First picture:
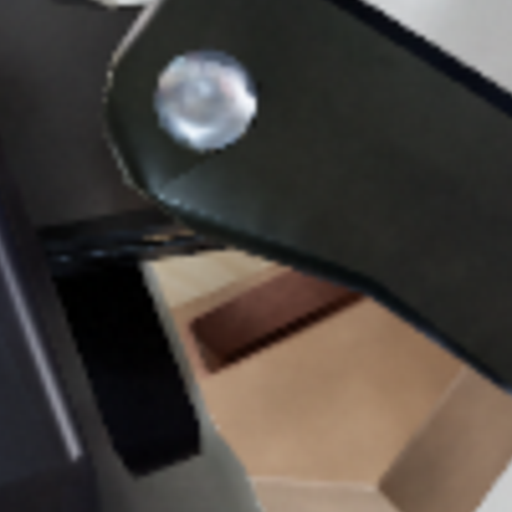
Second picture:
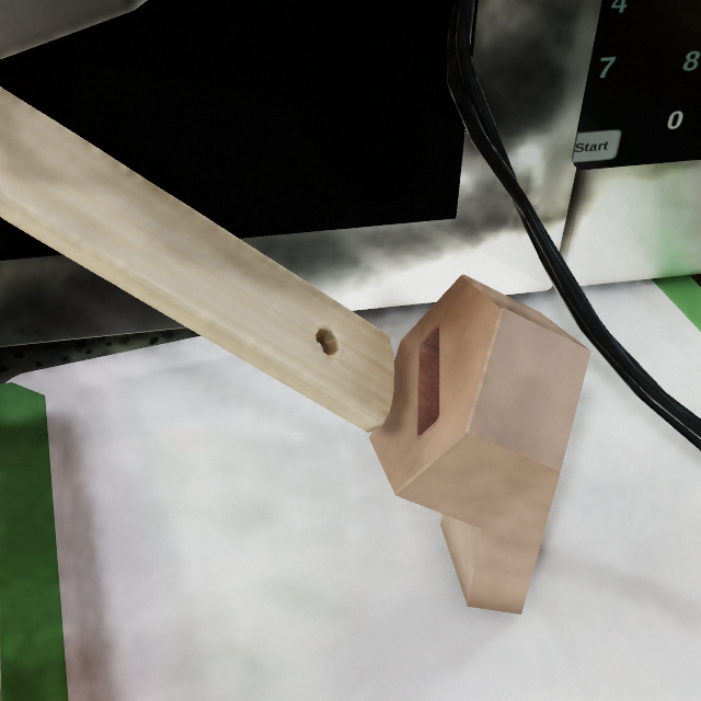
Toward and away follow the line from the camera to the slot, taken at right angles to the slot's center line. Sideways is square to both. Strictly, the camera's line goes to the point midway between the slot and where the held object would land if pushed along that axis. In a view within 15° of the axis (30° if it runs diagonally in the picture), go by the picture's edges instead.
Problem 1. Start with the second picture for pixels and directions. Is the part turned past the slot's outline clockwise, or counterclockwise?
clockwise
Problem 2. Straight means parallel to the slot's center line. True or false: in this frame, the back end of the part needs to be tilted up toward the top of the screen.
False
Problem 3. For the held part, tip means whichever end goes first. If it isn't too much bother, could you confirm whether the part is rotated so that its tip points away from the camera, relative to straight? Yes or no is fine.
Yes
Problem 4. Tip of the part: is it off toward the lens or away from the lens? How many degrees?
Away from the lens, 12°
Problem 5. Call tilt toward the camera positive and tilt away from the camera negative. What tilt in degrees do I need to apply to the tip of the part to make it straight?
+12°
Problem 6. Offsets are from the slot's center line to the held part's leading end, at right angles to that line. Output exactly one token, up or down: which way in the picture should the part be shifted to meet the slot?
up
